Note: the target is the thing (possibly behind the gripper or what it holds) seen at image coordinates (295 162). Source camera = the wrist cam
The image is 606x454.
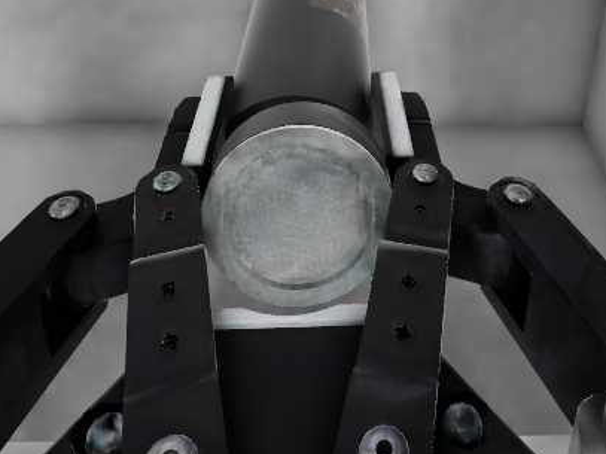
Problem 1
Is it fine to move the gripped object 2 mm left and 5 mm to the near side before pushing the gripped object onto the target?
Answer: No. That move goes the wrong way. Swing the gripped object's tail end 15° to the far side, pivoting on its leading end. Shift the gripped object 2 mm left and 5 mm to the far side. Then guide it straight on.
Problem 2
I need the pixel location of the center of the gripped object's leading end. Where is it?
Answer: (300, 186)
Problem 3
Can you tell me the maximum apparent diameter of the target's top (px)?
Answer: 161 px
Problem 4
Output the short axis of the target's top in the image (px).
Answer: 125 px
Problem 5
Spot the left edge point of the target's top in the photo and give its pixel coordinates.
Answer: (213, 156)
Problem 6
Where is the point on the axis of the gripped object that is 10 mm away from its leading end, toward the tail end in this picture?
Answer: (298, 210)
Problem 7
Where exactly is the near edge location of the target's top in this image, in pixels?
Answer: (301, 95)
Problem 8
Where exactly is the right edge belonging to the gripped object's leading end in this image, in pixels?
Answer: (389, 192)
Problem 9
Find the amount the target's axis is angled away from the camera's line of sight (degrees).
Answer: 42°
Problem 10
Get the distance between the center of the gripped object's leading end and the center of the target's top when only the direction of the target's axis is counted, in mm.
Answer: 13 mm
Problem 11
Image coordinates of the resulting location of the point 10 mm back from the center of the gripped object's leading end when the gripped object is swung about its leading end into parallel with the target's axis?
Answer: (297, 221)
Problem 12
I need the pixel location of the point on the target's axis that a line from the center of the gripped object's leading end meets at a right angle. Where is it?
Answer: (291, 201)
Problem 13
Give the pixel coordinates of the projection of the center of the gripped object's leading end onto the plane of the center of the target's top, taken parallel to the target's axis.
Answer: (304, 147)
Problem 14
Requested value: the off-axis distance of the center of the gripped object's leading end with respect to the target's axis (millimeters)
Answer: 5 mm
